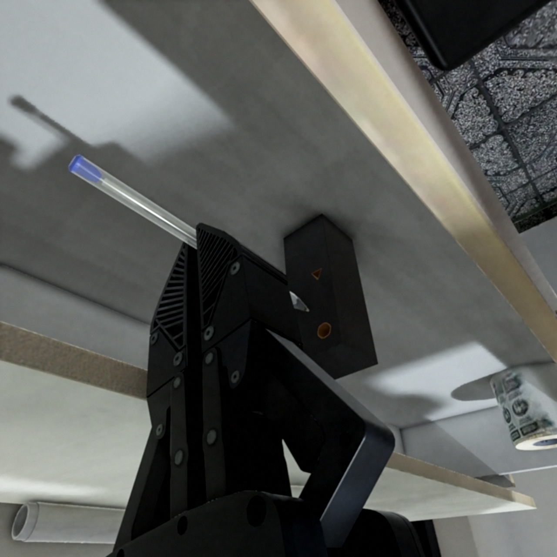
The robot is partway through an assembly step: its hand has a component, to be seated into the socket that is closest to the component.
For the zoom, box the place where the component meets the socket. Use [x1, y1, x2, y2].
[260, 280, 360, 380]
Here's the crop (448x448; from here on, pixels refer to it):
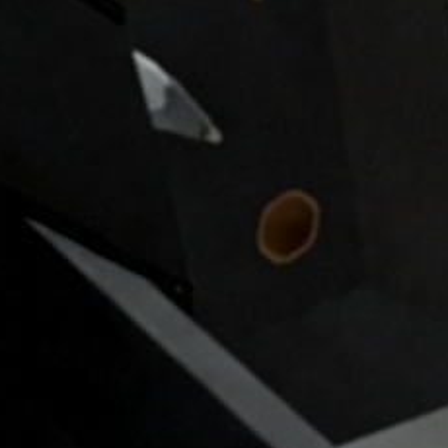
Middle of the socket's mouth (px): (287, 226)
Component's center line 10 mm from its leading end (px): (169, 107)
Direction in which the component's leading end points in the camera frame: [0.68, 0.45, 0.59]
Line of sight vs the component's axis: 48 degrees
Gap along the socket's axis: 14 mm
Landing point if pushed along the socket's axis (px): (282, 177)
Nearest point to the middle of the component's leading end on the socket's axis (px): (222, 188)
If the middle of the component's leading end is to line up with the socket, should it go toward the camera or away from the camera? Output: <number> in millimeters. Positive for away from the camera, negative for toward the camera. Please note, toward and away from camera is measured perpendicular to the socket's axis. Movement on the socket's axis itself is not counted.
-6
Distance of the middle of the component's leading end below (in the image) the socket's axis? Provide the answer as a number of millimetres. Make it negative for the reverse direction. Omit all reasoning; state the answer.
-5
